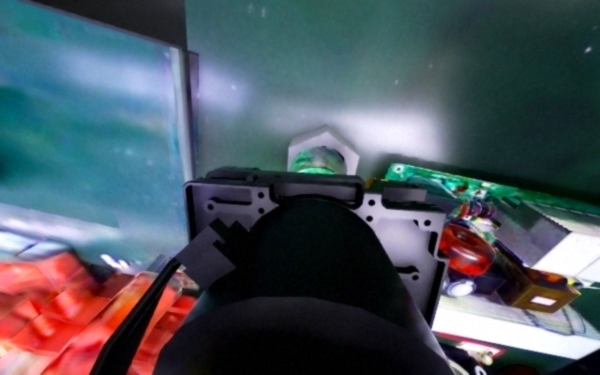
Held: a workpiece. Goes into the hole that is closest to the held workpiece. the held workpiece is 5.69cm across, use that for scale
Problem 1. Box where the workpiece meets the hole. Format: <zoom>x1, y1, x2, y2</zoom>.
<zoom>260, 110, 370, 220</zoom>
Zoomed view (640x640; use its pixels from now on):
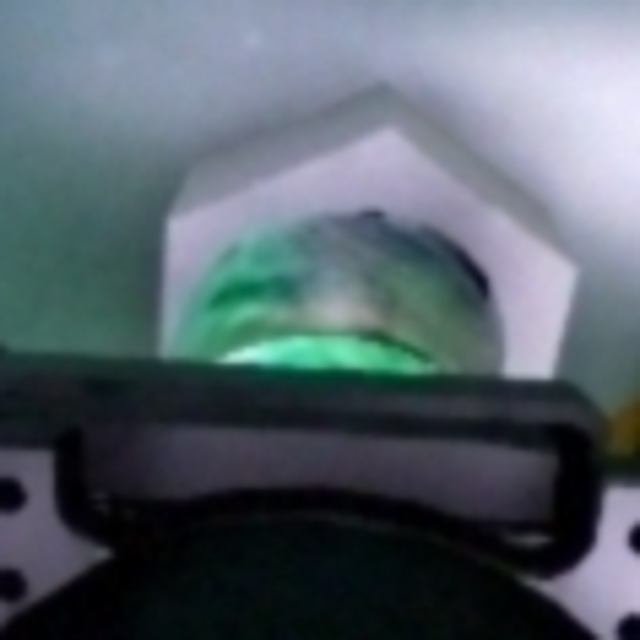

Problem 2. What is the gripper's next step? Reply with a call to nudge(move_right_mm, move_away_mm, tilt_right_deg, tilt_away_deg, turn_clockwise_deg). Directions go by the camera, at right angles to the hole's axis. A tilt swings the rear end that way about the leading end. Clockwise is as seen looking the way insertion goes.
nudge(3.9, 8.4, 1, -1, 0)
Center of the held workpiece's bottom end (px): (333, 367)
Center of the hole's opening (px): (354, 355)
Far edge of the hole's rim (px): (353, 484)
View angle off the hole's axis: 23 degrees
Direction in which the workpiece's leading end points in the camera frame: [0.11, -0.48, 0.87]
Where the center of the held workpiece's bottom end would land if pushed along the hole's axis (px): (335, 315)
